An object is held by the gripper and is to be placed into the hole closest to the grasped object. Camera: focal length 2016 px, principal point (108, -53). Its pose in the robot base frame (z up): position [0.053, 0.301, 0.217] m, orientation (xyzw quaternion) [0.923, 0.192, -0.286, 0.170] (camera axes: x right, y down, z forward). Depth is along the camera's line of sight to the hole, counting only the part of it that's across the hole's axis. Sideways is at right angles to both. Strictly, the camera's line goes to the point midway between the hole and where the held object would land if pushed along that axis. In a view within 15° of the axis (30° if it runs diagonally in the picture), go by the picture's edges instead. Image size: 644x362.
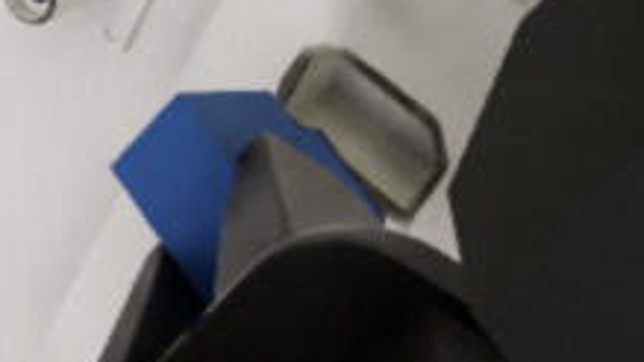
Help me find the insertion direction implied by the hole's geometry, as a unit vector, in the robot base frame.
[0.00, 0.00, -1.00]
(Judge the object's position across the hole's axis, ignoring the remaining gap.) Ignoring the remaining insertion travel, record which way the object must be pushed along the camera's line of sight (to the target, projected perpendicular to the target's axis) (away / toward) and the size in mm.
Away, 3 mm
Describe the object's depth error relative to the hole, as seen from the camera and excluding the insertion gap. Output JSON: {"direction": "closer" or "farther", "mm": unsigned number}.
{"direction": "closer", "mm": 3}
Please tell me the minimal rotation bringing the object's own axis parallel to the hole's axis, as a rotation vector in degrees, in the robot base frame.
[13, 6, 0]
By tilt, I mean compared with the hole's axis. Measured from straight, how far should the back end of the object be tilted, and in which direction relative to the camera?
7°, away from the camera
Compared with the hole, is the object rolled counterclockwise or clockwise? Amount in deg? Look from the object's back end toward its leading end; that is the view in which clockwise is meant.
clockwise, 9°
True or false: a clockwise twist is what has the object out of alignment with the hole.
True
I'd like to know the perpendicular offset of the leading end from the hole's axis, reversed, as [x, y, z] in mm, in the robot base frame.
[-5.6, 0.6, 0.0]
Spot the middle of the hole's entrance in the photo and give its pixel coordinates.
(361, 126)
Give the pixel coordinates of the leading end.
(330, 193)
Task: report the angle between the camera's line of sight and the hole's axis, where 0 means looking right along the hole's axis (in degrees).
34°
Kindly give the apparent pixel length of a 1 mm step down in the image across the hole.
8.4
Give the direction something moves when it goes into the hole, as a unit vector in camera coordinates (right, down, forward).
[0.59, -0.20, 0.78]
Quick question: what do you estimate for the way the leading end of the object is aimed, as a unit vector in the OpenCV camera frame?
[0.60, 0.04, 0.80]
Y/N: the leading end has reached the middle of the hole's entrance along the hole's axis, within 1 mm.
no
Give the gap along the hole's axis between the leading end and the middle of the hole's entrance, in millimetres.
16 mm
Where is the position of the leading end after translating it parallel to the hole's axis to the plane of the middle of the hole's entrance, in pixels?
(398, 154)
